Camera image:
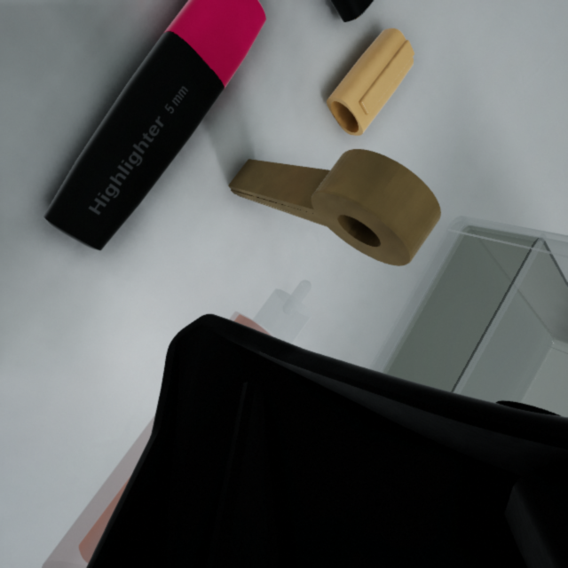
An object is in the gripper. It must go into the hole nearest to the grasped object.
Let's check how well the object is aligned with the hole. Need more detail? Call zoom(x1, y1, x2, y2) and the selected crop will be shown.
zoom(210, 140, 430, 360)
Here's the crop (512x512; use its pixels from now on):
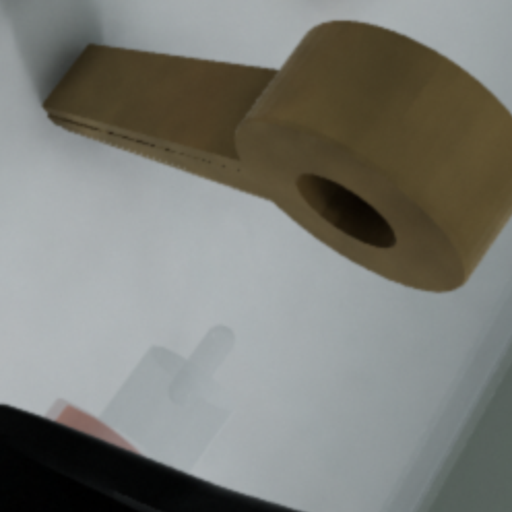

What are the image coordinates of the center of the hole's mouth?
x=345, y=211

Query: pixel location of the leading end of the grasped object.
x=228, y=328

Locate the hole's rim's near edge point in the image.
x=357, y=195

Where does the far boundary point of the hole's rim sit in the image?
x=333, y=226

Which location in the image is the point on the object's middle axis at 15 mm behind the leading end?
x=155, y=427

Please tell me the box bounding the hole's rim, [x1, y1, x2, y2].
[296, 173, 395, 248]

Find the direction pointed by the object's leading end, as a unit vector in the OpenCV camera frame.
[0.58, -0.77, 0.26]

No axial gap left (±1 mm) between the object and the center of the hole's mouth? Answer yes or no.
No

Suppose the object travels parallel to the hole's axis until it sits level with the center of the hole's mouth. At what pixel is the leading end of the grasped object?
x=328, y=188

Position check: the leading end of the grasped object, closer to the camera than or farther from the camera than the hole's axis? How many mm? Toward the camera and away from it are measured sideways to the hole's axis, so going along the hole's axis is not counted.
Closer, 3.6 mm

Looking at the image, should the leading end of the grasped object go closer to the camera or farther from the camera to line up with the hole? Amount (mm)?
Farther, 3.6 mm

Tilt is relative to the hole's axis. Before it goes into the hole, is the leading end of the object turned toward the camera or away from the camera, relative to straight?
away

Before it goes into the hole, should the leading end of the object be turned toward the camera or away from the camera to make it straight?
toward
